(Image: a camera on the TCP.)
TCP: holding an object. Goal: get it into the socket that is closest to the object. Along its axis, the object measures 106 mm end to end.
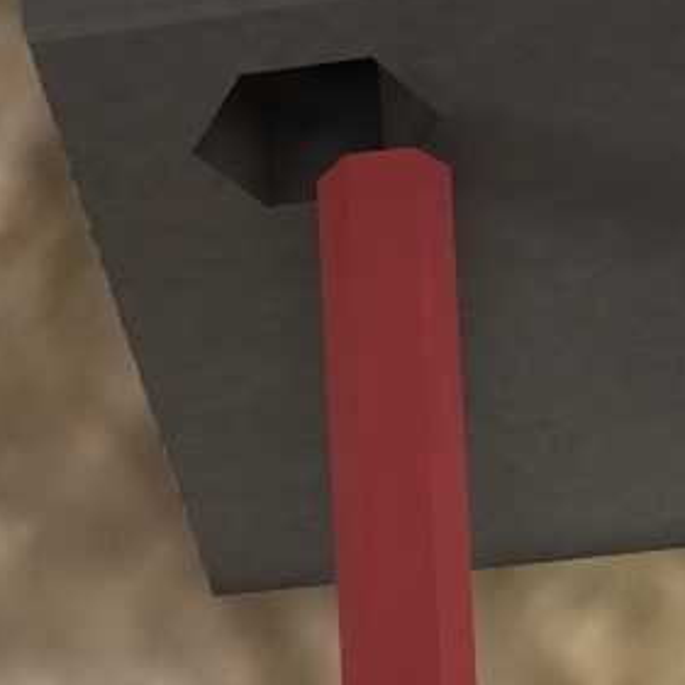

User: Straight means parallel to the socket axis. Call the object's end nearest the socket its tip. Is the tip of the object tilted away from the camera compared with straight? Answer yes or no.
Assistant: no
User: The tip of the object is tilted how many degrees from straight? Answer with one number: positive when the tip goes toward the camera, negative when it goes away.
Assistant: +10°
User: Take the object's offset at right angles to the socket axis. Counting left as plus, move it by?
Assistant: 2.9 mm
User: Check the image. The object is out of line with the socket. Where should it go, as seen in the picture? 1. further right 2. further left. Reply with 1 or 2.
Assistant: 2
